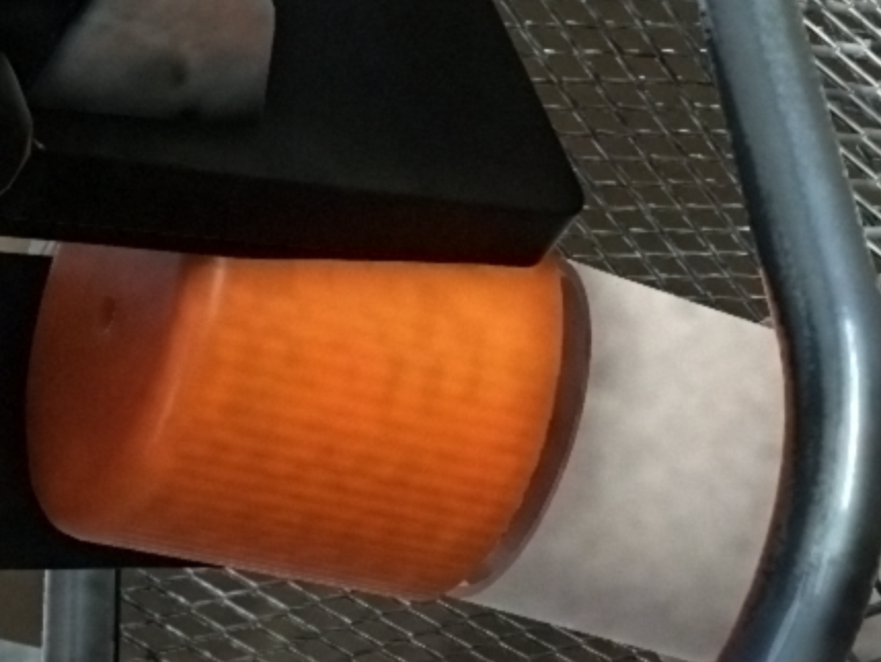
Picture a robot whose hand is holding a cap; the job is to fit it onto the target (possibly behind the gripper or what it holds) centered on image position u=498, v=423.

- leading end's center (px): (453, 393)
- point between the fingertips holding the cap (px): (388, 280)
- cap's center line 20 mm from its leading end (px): (172, 329)
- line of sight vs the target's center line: 66°
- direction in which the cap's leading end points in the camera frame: [0.80, 0.23, 0.56]
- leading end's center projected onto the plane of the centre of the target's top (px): (503, 408)
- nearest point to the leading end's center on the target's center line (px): (449, 408)
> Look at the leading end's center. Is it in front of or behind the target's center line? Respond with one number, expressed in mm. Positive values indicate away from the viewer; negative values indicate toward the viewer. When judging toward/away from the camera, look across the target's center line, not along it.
0.0
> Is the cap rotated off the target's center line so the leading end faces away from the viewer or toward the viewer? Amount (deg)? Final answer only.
away, 4°
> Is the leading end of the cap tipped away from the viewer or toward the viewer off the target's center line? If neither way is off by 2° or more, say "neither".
away
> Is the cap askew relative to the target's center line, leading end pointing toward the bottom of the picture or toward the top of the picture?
up
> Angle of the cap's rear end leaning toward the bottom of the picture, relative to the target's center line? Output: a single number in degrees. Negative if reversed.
+3
